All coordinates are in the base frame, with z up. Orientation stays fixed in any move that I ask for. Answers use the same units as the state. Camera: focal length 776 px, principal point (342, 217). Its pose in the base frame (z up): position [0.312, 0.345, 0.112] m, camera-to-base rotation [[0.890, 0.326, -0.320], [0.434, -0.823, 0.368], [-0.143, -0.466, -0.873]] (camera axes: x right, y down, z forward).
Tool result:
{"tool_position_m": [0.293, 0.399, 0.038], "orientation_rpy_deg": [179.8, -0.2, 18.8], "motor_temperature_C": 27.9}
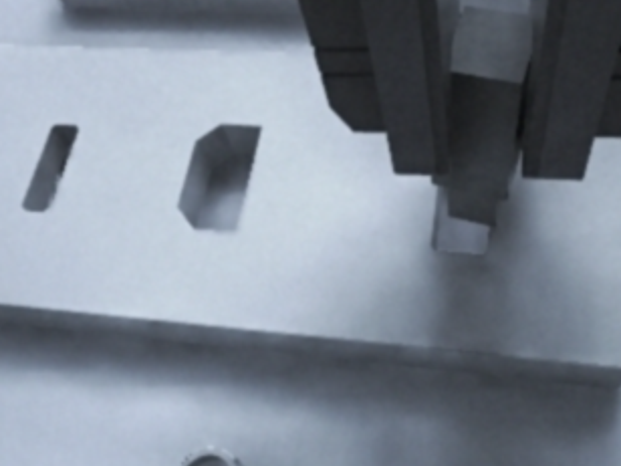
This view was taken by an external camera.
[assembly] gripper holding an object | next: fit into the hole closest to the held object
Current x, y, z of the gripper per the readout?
[0.293, 0.399, 0.038]
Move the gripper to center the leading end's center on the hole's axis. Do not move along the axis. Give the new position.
[0.290, 0.396, 0.038]
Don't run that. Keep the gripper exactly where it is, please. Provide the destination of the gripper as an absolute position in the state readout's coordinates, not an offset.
[0.293, 0.399, 0.038]
